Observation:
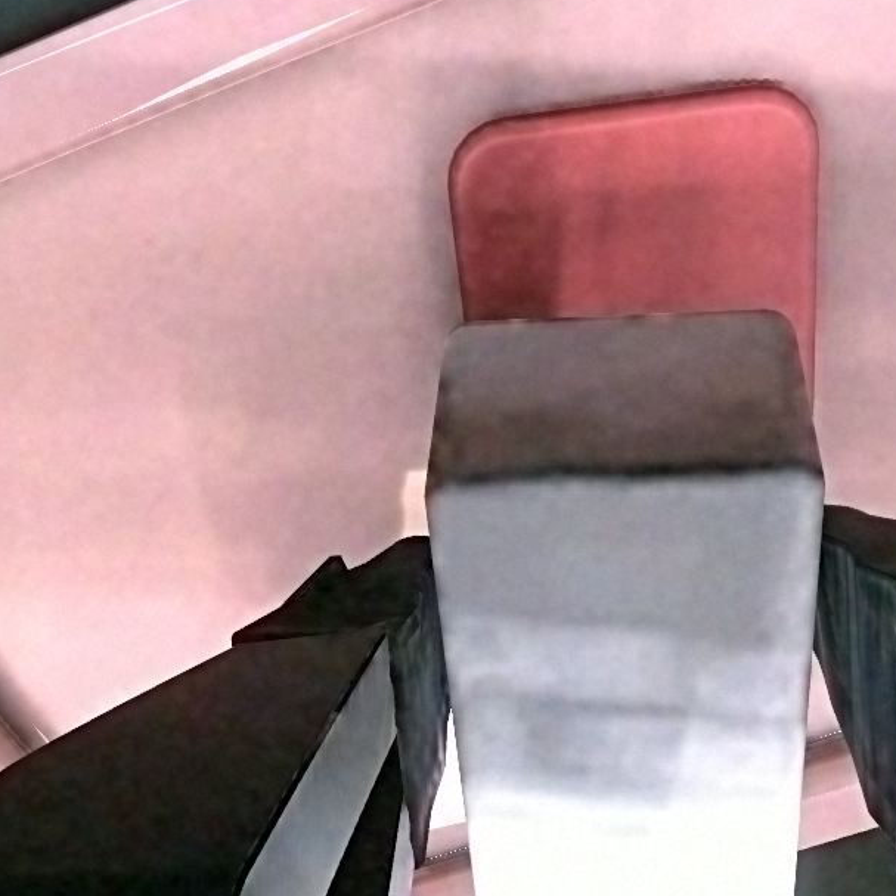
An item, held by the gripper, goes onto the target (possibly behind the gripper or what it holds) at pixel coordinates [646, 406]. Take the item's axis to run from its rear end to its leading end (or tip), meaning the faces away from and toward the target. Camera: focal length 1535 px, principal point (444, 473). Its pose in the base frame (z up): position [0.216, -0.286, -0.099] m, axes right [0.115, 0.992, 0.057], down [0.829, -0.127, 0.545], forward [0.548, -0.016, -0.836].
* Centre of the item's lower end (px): (624, 599)
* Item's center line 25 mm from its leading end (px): (631, 785)
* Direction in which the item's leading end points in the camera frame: [0.07, -0.62, 0.78]
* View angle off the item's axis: 43 deg
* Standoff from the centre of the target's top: 37 mm
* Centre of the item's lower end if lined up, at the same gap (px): (706, 587)
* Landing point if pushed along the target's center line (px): (578, 416)
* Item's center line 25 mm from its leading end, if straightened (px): (667, 768)
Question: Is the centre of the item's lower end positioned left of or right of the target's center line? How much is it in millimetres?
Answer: Left, 8 mm
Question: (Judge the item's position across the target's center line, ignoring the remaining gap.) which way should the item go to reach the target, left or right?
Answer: right
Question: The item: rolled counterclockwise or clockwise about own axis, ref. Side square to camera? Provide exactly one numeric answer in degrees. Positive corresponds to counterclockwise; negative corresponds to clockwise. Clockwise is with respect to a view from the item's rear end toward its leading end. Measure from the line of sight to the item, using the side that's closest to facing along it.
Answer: 0
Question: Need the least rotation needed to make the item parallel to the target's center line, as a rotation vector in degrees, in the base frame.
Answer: [-8, -4, 0]
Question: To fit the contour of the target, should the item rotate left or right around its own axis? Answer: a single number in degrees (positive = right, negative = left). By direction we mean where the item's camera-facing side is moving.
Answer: -1
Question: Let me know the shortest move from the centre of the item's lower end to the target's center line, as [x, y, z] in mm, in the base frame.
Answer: [-0.2, 8.6, 0.0]
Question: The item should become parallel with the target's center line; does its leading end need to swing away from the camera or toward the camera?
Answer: Away
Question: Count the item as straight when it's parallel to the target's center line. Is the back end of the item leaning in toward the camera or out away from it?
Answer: away
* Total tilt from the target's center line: 9 deg
